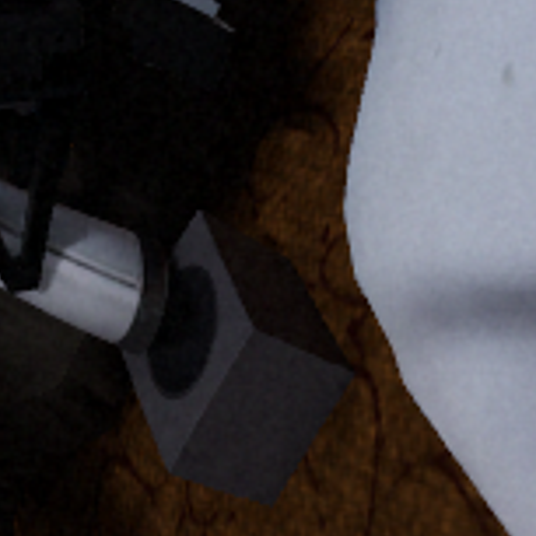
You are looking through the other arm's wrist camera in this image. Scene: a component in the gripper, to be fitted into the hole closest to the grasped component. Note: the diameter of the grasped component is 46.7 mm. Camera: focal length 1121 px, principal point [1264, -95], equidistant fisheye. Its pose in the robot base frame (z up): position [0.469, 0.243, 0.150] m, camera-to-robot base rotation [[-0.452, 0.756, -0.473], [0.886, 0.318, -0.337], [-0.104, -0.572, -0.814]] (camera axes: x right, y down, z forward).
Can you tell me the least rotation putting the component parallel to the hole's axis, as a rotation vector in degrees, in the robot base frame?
[-1, -5, 0]
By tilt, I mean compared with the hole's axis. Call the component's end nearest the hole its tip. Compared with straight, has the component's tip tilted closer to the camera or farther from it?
Closer to the camera.
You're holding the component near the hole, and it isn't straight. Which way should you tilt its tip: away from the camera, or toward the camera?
away
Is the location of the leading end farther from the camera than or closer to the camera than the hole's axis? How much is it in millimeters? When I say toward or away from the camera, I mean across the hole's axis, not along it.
Can't tell exactly from this view: somewhere between 21 mm farther and 33 mm farther. A closer look or another angle would help.
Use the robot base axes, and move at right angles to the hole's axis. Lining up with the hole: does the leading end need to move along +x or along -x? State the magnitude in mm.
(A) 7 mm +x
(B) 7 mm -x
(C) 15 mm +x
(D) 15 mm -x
B
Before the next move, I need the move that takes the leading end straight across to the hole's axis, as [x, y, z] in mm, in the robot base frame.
[-7.0, 29.4, 0.0]
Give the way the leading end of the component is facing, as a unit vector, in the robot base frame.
[-0.09, 0.02, -1.00]
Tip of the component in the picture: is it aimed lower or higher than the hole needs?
higher
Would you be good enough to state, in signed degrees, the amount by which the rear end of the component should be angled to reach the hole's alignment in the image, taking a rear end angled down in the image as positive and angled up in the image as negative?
-4°
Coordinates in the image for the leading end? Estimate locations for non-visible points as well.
[143, 296]
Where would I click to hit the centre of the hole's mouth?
[181, 331]
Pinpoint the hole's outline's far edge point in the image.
[154, 317]
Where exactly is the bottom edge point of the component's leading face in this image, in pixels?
[131, 354]
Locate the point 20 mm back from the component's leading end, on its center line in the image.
[102, 279]
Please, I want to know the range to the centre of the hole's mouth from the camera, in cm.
48.5 cm
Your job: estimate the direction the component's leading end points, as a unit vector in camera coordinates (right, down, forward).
[0.17, 0.51, 0.85]
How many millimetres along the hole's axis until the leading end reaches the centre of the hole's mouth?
5 mm
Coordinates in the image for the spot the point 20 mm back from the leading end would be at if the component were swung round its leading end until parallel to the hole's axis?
[104, 276]
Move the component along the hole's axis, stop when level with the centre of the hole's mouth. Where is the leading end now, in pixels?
[152, 301]
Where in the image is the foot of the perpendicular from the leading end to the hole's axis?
[171, 326]
